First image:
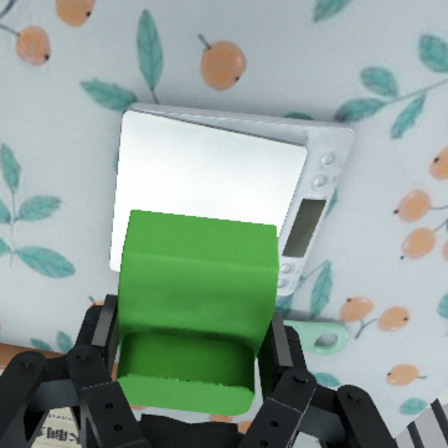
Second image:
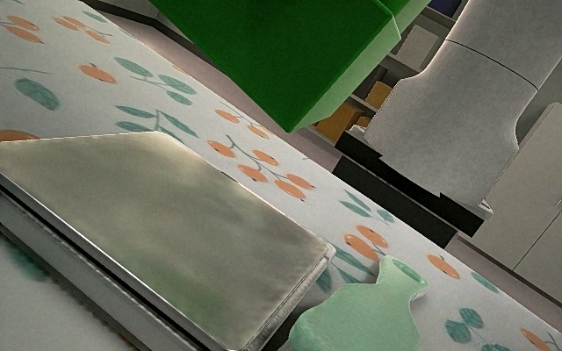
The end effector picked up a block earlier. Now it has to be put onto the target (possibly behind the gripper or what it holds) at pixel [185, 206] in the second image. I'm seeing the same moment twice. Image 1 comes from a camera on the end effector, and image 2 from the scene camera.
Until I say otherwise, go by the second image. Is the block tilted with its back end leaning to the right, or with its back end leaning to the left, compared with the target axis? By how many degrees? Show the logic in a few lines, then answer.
Leading end at (244, 58)
20 mm back along its center line: (283, 9)
If it were straight, that would be at (272, 1)
The difference has a component of 12.8 px to the right
At about 3.23 px/mm, that's 12.8 / 3.23 = 4.0 mm
Its back end leans asin(4.0 / 20) = 12° that way, so its leading end points to the left
Answer: right, 12°

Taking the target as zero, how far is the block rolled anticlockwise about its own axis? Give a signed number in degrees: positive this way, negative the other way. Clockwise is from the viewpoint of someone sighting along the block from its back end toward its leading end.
4

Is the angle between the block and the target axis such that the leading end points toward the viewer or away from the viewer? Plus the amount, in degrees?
away, 5°
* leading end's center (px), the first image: (195, 266)
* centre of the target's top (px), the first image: (199, 214)
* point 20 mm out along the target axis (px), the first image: (198, 233)
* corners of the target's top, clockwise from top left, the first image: (121, 108), (313, 142), (258, 296), (107, 271)
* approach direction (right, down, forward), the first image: [0.06, -0.65, 0.76]
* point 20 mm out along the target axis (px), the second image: (208, 160)
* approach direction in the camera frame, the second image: [-0.48, 0.83, 0.30]
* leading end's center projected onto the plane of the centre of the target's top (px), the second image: (173, 199)
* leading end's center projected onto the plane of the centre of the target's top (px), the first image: (198, 206)
